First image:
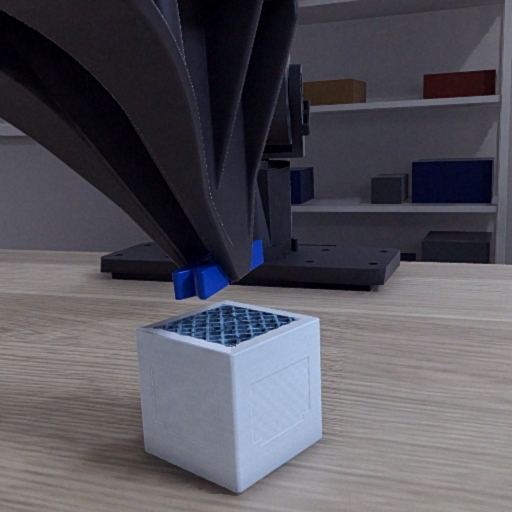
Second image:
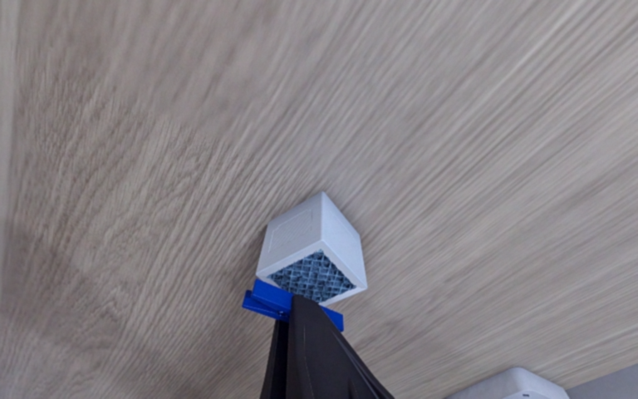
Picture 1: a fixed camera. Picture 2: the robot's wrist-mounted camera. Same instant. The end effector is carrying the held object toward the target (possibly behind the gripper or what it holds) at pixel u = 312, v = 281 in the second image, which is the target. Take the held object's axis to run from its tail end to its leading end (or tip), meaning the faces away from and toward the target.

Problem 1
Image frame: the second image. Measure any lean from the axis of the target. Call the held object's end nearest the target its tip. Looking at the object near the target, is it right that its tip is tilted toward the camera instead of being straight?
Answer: Yes

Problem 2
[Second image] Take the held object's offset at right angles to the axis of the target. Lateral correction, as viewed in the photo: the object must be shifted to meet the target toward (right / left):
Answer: Right
